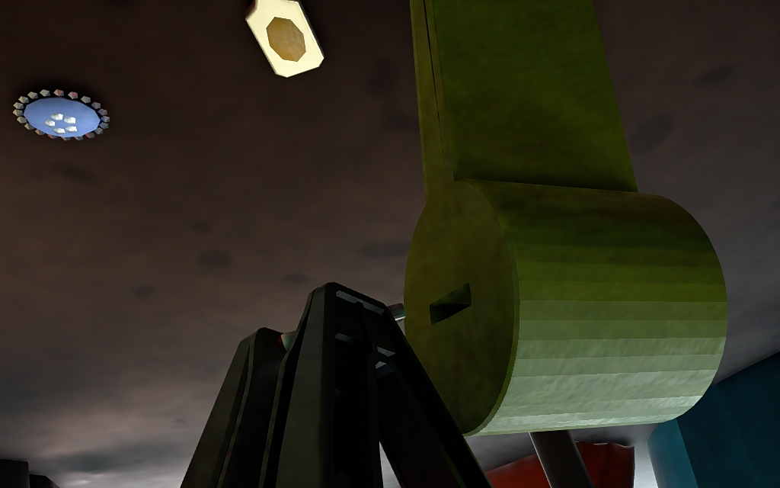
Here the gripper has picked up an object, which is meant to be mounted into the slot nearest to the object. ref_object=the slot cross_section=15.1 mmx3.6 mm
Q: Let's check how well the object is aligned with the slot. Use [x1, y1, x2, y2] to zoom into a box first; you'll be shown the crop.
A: [220, 188, 520, 488]
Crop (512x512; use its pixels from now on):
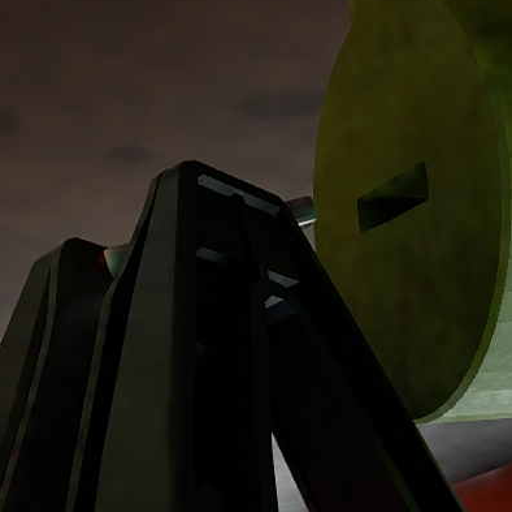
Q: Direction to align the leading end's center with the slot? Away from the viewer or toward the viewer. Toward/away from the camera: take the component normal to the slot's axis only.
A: Toward
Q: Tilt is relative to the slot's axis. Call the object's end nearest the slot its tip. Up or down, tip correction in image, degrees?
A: Down 14°
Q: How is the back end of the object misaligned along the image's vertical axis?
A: Tilted down
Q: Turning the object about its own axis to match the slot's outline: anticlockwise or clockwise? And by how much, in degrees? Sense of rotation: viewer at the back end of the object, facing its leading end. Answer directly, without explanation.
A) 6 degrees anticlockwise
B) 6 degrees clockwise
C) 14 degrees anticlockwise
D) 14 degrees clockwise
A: B
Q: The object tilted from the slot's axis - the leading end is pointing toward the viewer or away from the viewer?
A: Away
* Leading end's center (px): (311, 210)
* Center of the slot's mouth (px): (390, 199)
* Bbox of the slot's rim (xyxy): [356, 159, 430, 235]
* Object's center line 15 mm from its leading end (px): (158, 252)
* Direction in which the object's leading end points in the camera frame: [0.88, -0.19, 0.43]
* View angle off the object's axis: 65 degrees
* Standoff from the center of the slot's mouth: 7.2 mm
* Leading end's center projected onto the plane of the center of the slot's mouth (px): (382, 211)
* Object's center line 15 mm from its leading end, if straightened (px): (149, 210)
